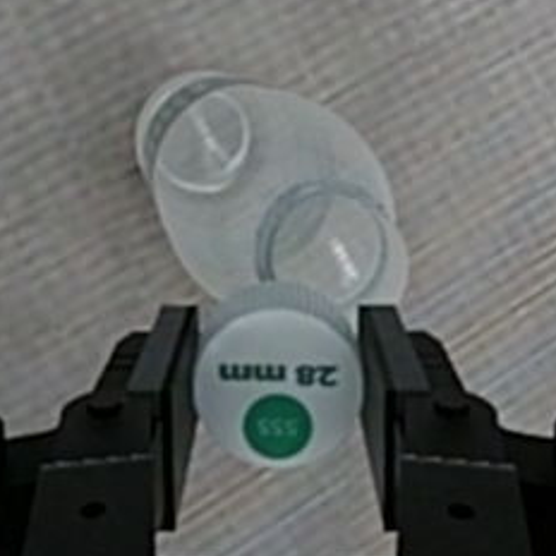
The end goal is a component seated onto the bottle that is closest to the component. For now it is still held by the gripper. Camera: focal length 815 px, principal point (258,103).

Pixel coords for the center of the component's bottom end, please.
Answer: (278,357)

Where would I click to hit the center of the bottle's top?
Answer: (348,270)

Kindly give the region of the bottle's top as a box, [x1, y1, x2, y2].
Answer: [285, 206, 409, 334]

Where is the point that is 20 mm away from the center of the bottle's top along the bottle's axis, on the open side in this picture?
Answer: (383,298)

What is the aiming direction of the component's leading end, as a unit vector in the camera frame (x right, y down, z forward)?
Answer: [0.02, -0.11, 0.99]

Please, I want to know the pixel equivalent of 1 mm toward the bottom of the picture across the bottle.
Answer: 4.9

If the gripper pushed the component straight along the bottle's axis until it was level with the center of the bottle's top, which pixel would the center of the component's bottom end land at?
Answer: (271,346)

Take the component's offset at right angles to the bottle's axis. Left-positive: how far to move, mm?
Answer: -16 mm

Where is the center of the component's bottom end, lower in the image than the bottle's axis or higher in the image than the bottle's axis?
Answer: lower

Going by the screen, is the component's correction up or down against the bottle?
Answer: The correction is up on the screen.

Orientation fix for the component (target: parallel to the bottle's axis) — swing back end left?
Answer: no

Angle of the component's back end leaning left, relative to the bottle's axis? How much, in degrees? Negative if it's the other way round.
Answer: +13.1

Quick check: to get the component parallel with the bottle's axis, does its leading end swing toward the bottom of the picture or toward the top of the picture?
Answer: down

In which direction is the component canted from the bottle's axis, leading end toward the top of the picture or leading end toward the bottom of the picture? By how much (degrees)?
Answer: 3.5° up
